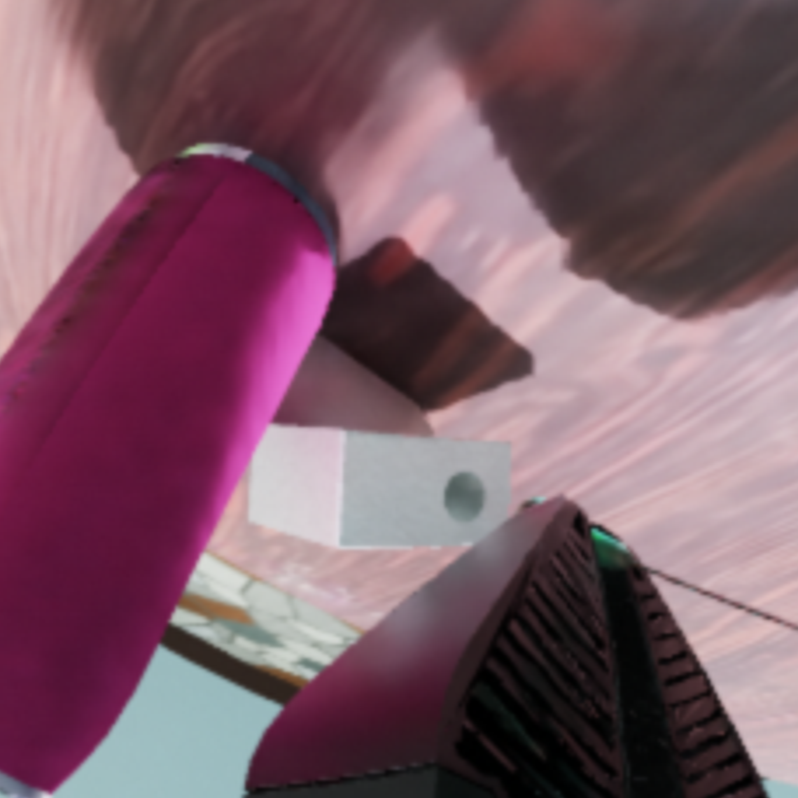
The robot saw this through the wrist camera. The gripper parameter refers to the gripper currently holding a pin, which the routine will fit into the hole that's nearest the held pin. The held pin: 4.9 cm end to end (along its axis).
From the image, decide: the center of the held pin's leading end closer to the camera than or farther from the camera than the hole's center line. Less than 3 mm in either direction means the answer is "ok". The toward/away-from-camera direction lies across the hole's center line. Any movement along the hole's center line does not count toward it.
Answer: closer

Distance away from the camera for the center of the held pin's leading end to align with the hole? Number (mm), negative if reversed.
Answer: 5

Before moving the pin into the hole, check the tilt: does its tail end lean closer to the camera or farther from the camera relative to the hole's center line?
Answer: closer

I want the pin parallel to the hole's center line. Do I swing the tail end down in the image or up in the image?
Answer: up
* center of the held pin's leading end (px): (532, 518)
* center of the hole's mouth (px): (465, 497)
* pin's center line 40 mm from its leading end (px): (738, 606)

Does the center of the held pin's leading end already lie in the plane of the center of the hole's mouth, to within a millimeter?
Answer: no
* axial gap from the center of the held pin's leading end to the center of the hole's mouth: 23 mm
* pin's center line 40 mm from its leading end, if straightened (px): (770, 538)
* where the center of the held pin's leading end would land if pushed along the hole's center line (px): (439, 506)
